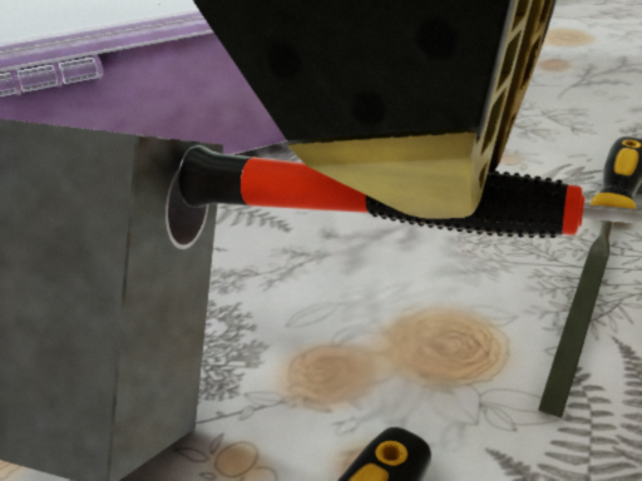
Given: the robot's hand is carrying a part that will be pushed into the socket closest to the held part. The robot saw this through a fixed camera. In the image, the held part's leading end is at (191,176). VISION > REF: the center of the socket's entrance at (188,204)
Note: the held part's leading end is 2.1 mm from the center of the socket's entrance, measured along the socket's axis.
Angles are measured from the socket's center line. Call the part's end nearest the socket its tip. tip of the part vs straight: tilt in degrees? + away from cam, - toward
+3.6°
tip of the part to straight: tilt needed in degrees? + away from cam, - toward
-3.6°
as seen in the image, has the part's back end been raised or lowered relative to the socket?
it's been raised.
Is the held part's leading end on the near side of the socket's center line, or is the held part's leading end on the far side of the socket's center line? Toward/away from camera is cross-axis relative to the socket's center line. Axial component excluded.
Near side
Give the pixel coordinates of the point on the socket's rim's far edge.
(206,205)
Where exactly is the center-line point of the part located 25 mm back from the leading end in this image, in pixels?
(281,184)
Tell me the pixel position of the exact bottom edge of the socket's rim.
(183,245)
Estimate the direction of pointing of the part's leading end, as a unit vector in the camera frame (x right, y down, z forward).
[-0.93, -0.11, 0.35]
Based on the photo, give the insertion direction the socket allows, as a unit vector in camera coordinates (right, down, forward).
[-0.95, -0.14, 0.29]
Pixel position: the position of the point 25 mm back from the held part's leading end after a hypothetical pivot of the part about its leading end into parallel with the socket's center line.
(283,188)
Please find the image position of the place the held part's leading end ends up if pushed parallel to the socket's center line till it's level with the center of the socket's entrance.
(184,175)
